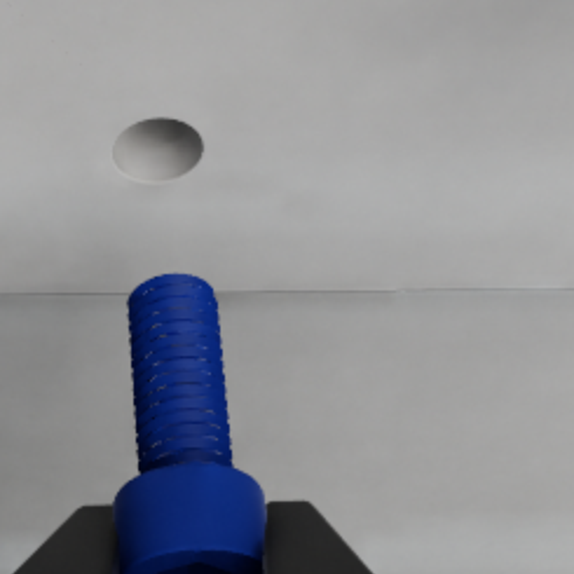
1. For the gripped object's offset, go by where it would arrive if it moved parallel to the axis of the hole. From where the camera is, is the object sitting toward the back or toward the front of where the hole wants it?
front
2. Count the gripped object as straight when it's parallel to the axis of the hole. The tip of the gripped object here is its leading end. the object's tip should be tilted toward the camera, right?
no
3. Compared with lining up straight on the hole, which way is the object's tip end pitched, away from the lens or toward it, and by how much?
Toward the lens, 4°
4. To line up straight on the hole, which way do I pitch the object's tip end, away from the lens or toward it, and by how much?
Away from the lens, 4°
